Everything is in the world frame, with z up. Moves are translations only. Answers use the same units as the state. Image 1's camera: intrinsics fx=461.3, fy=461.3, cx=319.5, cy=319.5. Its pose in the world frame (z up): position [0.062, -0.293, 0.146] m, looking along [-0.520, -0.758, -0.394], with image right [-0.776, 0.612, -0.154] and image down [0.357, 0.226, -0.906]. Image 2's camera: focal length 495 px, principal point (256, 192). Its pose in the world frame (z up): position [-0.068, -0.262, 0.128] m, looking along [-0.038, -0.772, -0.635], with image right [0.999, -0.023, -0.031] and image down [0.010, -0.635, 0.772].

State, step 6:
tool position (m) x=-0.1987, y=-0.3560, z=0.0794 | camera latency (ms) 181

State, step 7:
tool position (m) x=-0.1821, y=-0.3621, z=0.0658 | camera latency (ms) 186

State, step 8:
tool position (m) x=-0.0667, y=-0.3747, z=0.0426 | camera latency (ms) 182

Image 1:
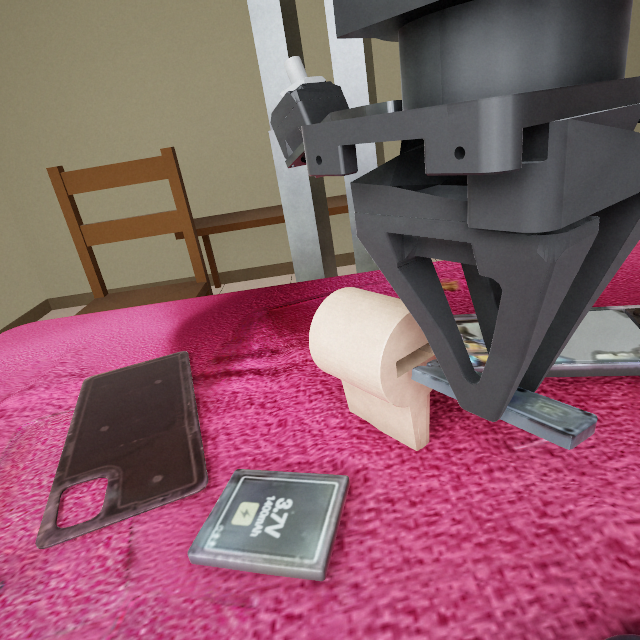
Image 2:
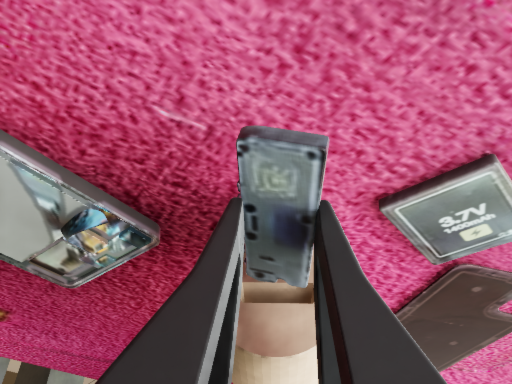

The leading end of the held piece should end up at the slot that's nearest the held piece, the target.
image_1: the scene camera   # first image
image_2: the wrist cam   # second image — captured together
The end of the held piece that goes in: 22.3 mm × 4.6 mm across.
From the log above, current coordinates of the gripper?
x=-0.0667, y=-0.3747, z=0.0426

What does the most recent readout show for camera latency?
182 ms
